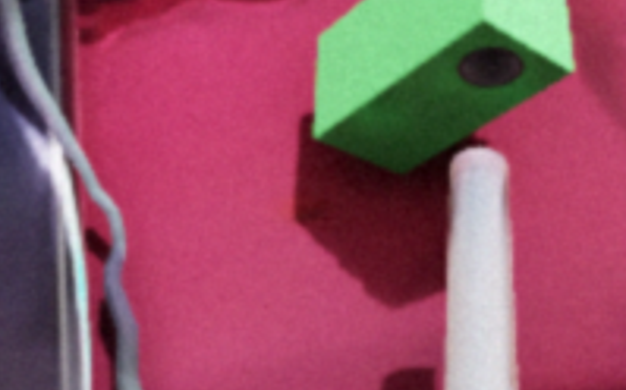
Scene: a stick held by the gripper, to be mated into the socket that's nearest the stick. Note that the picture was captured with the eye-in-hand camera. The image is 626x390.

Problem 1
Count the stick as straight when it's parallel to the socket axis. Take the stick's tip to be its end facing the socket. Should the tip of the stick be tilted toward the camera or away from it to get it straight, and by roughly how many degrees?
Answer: Toward the camera, 17°
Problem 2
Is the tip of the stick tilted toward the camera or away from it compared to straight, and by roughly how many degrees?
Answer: Away from the camera, 17°
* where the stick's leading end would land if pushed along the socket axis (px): (473, 69)
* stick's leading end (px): (478, 168)
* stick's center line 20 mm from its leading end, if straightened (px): (484, 274)
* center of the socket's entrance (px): (490, 68)
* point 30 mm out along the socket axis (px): (499, 212)
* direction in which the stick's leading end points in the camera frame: [0.00, -0.72, 0.70]
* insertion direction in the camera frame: [-0.04, -0.89, 0.46]
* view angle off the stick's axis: 43°
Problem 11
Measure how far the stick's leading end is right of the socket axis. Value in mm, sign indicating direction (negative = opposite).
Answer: -3
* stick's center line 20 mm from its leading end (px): (479, 255)
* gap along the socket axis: 21 mm
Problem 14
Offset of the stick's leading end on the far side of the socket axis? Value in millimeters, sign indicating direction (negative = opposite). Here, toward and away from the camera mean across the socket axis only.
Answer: 0
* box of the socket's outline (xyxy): [462, 50, 519, 84]
